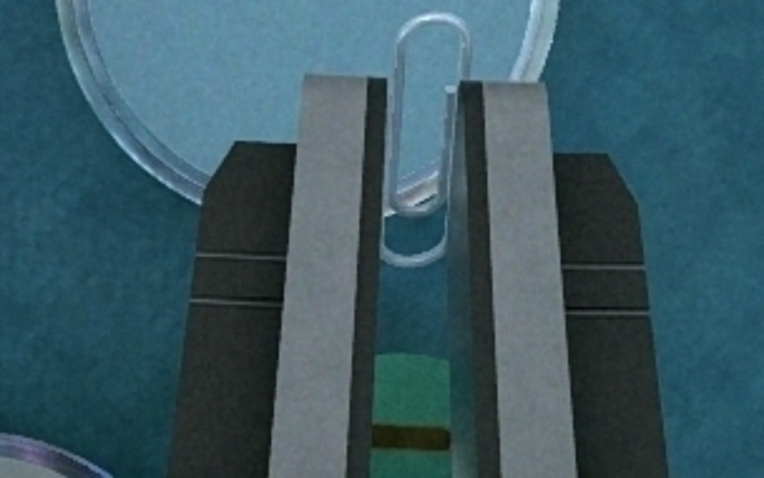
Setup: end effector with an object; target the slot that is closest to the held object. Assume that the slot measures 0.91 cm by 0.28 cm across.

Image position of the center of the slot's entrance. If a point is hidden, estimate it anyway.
x=404, y=437

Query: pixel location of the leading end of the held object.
x=412, y=265

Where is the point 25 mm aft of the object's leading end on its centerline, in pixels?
x=427, y=42

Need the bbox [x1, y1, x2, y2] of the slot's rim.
[357, 424, 451, 450]

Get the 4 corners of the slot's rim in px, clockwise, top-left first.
x=358, y=424, x=451, y=429, x=451, y=450, x=357, y=446

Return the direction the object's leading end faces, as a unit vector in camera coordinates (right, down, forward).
[-0.07, 0.80, 0.60]

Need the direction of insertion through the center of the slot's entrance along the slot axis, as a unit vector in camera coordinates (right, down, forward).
[-0.08, 0.82, 0.56]

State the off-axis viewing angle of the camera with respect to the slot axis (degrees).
41.9°

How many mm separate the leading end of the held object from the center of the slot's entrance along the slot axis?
27.6 mm

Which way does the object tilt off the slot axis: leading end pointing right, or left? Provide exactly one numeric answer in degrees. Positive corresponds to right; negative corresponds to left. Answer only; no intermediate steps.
0.5

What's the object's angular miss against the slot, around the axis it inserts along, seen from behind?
10.0 degrees counterclockwise

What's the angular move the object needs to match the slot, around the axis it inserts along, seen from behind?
10.0 degrees clockwise

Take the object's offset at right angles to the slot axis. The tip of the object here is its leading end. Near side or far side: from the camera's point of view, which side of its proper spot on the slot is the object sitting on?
Near side

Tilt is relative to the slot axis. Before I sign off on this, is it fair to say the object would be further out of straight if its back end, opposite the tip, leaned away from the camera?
No

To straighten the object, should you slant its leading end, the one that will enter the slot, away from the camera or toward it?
toward

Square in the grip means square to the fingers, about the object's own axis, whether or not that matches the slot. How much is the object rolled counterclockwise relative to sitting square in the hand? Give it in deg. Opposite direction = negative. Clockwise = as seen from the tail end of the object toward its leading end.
8.8

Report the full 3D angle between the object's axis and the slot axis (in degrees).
2.4°
